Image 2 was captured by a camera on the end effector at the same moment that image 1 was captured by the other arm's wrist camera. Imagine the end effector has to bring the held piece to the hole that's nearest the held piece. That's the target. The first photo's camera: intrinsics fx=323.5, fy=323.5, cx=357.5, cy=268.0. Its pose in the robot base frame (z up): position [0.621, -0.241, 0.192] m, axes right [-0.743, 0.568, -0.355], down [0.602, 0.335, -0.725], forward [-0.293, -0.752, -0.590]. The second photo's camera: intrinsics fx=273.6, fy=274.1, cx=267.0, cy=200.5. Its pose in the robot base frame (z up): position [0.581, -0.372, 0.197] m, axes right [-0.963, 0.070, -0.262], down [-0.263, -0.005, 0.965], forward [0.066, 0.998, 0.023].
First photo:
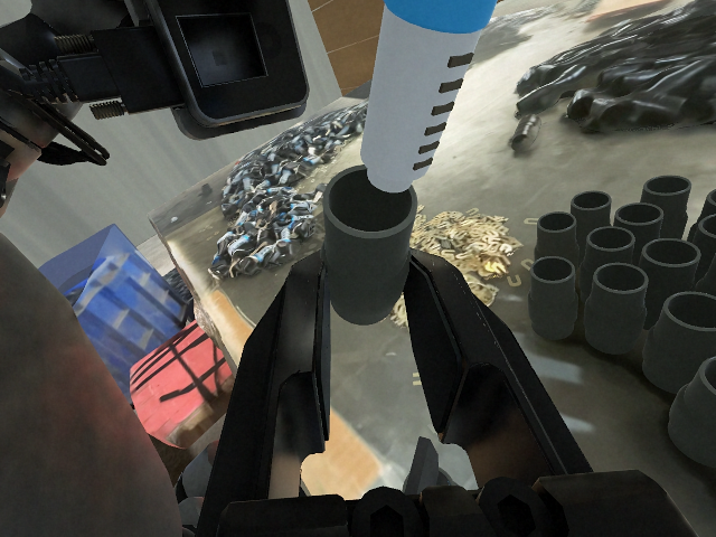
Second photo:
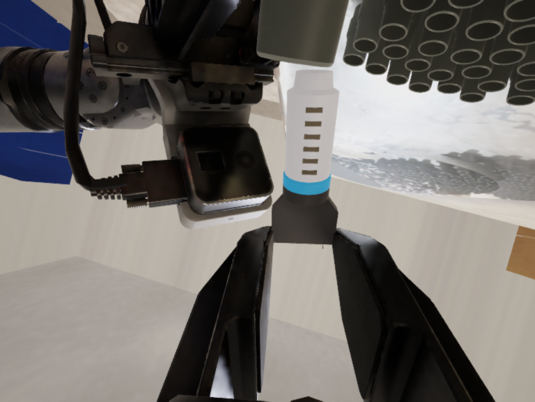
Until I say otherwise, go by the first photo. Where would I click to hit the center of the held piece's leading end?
(389, 177)
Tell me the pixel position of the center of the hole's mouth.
(370, 196)
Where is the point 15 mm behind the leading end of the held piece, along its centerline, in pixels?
(407, 111)
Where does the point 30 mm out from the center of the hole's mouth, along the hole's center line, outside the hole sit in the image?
(383, 44)
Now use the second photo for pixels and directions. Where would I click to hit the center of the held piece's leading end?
(314, 71)
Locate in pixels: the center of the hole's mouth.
(294, 60)
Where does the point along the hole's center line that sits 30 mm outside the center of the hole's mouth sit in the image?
(278, 162)
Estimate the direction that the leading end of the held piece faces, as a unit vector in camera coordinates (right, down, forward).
[-0.01, -0.86, -0.51]
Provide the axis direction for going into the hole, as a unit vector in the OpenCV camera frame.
[0.13, -0.85, -0.51]
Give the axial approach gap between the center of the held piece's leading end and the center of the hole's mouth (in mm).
2
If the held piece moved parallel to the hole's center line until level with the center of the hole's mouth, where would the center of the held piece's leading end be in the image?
(315, 63)
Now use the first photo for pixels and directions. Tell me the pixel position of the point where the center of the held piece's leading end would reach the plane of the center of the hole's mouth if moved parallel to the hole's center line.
(388, 182)
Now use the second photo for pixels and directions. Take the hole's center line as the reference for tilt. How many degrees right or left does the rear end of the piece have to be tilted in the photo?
8° left.
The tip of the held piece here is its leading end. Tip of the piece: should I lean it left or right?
Right.
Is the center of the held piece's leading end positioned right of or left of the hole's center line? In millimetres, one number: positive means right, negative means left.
6
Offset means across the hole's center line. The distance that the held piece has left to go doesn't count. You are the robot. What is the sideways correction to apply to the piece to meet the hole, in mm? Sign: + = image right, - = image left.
-6 mm
